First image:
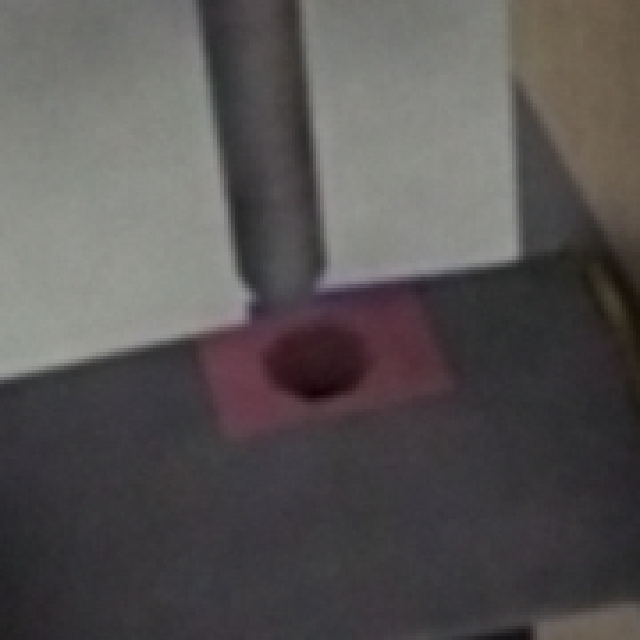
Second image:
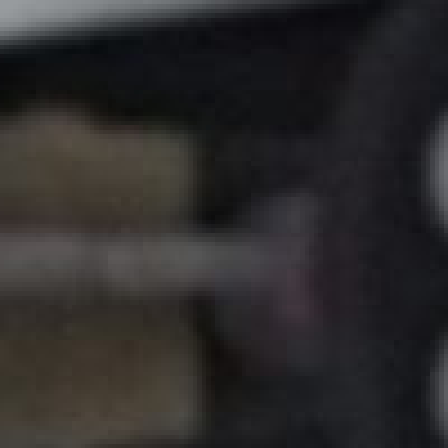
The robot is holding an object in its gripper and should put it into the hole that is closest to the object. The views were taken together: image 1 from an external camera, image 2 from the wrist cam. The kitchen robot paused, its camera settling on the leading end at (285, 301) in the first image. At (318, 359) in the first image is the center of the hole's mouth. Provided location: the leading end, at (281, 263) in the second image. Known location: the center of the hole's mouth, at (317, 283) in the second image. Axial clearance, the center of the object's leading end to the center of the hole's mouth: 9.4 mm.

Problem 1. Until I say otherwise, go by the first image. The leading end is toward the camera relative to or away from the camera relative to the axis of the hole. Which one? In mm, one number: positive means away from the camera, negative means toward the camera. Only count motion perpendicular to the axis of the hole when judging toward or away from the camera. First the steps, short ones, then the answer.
The first image: leading end at (285, 301), hole at (318, 359)
The second image: leading end at (281, 263), hole at (317, 283)
Let g be the gap along the axis, d the offset away from the first image's camera, and s the offset to the right in the first image
s ≈ -1.7 mm
In the first image it looks 4.2 mm out along the axis: 0.69 g + 0.72 d + 0.01 s = 4.2
In the second image it looks -2.9 mm across the axis (down is positive): 0.99 d - 0.14 s = -2.9
Solving: g = 9.4 mm, d = -3.2 mm
Answer: -3.2
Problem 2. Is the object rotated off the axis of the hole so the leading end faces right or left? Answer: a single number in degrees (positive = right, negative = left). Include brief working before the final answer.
Leading end at (285, 301)
20 mm back along its center line: (256, 72)
If it were straight, that would be at (250, 72)
The difference has a component of 6.7 px right
At about 16.71 px/mm, that's 6.7 / 16.71 = 0.4 mm
Its tail end leans asin(0.4 / 20) = 1° that way, so its leading end points left
Answer: -1
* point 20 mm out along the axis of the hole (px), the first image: (288, 150)
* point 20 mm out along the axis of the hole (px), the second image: (215, 286)
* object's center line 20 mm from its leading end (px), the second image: (170, 263)
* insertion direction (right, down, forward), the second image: [0.60, -0.08, 0.79]
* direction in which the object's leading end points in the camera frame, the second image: [0.62, -0.07, 0.78]
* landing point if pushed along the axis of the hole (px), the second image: (327, 263)
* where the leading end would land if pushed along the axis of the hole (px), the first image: (300, 393)
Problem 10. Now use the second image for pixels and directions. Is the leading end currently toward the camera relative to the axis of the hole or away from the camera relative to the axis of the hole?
toward
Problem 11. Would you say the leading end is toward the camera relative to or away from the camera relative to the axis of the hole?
toward
